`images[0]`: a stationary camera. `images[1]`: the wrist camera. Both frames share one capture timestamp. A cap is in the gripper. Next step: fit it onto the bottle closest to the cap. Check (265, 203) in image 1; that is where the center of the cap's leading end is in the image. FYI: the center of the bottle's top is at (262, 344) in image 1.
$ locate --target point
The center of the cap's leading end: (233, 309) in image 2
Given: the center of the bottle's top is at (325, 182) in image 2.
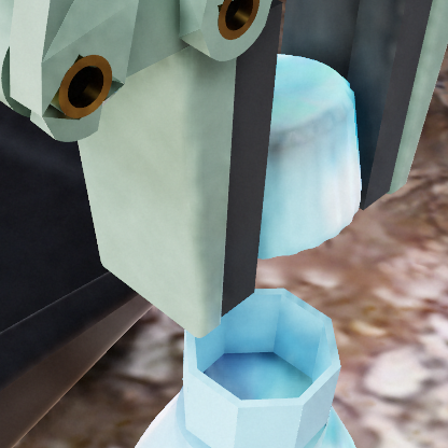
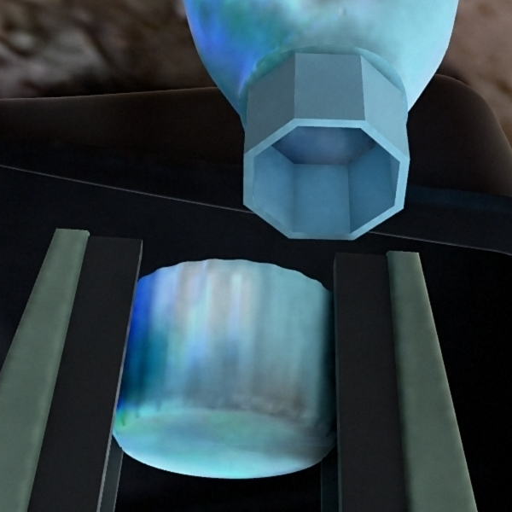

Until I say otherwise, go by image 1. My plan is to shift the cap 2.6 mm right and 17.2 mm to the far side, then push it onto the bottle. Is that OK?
No. That move goes the wrong way. Swing the cap's rear end 12 degrees right and 9 degrees to the near side, pivoting on its leading end. Shift the cap 2.6 mm right and 17.2 mm to the near side. Then guide it straight on.
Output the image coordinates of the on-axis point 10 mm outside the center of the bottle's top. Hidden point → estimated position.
(268, 304)
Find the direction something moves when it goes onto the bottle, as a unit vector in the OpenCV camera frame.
[-0.12, 0.66, 0.74]
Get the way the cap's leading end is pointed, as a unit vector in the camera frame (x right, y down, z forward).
[0.07, 0.78, 0.63]
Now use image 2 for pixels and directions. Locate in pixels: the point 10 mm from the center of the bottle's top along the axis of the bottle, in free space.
(325, 229)
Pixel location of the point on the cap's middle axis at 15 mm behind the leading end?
(225, 410)
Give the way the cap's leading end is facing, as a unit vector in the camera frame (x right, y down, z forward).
[0.01, -0.79, 0.62]
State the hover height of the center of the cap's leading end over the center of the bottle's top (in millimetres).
15.3 mm
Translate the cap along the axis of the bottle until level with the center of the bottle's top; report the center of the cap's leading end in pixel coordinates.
(239, 233)
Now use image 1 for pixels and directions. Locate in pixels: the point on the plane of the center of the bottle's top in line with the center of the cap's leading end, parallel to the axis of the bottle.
(257, 267)
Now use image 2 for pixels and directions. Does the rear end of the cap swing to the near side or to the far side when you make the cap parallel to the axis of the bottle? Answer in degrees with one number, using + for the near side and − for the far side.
15
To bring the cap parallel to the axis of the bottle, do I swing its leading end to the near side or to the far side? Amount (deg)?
Far side, 15 degrees
